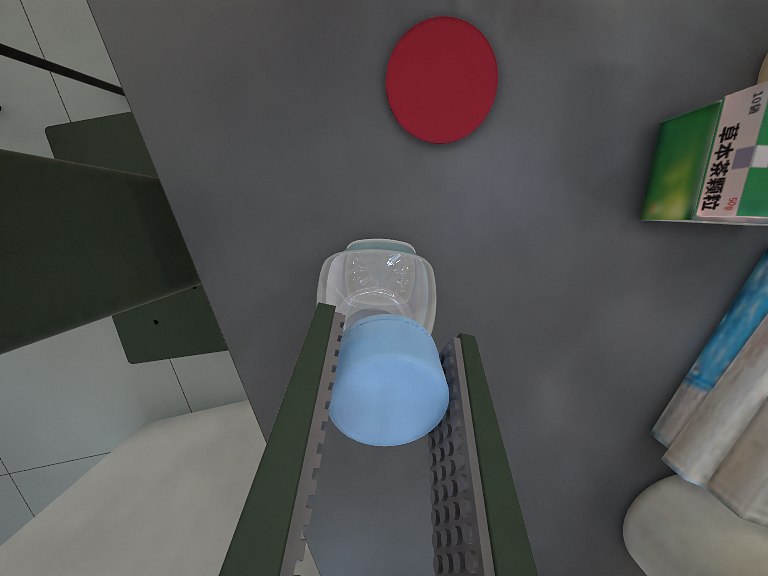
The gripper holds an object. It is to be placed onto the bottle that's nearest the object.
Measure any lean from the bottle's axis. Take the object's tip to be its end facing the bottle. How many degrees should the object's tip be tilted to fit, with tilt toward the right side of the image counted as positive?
4°

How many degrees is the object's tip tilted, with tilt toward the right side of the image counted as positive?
-4°

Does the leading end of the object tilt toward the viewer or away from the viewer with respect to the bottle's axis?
Toward

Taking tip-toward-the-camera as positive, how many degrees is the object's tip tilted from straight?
13 degrees

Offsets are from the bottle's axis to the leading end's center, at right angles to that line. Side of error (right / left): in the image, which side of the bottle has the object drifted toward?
Right

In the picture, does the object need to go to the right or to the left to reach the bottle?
It needs to go to the left.

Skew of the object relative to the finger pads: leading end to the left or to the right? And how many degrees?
0°

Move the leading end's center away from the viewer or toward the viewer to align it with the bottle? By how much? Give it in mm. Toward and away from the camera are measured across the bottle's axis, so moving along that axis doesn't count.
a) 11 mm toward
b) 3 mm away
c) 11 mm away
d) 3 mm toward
b
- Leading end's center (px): (384, 358)
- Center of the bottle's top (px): (374, 325)
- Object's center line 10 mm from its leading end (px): (386, 381)
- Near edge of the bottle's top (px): (376, 286)
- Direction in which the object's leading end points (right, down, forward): [-0.05, -0.43, 0.90]
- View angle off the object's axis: 38°
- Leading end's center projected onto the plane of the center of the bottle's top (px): (385, 318)
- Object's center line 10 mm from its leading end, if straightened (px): (384, 374)
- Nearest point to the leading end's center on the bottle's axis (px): (369, 366)
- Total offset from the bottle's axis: 5 mm
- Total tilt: 13°
